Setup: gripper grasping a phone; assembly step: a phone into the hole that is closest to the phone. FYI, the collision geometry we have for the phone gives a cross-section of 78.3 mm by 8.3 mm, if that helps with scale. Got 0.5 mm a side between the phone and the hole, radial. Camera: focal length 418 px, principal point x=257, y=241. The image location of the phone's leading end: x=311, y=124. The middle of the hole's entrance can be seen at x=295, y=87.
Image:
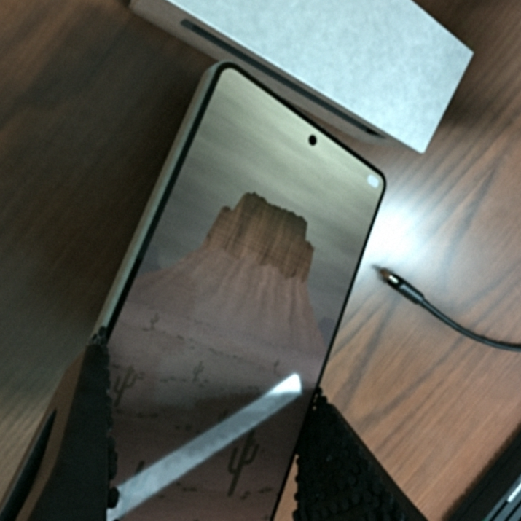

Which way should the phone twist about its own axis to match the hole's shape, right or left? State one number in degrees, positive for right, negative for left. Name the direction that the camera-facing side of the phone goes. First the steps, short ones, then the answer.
Across its leading end, its midline runs from x=222, y=59 to x=379, y=175
Matched to the hole, that would run from x=218, y=61 to x=384, y=174
So it's rolled about 4° right
Answer: -4

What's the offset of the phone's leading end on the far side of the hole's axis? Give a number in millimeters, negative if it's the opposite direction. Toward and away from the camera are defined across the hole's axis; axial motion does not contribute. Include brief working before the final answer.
Leading end at x=311, y=124, hole at x=295, y=87
Gap along the axis ≈ 10.3 mm
Pushed straight in, it lands at x=324, y=95
Its miss has a component of 5.4 px towards the camera
Scale that way ≈ 0.65 px/mm
Offset = 5.4 / 0.65 = 8.3 mm
Answer: -8.3

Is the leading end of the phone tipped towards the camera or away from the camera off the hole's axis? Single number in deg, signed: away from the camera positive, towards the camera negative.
17

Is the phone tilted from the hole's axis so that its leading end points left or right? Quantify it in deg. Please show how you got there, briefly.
Leading end at x=311, y=124
50 mm back along its center line: x=258, y=264
If it were straight, that would be at x=250, y=258
The difference has a component of 7.1 px right
At about 2.99 px/mm, that's 7.1 / 2.99 = 2.4 mm
Its rear end leans asin(2.4 / 50) = 3° that way, so its leading end points left
Answer: left, 3 degrees
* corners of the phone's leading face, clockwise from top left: x=215, y=63, x=228, y=54, x=388, y=174, x=371, y=175
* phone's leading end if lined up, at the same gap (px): x=282, y=115
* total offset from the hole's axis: 13.2 mm
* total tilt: 18 degrees
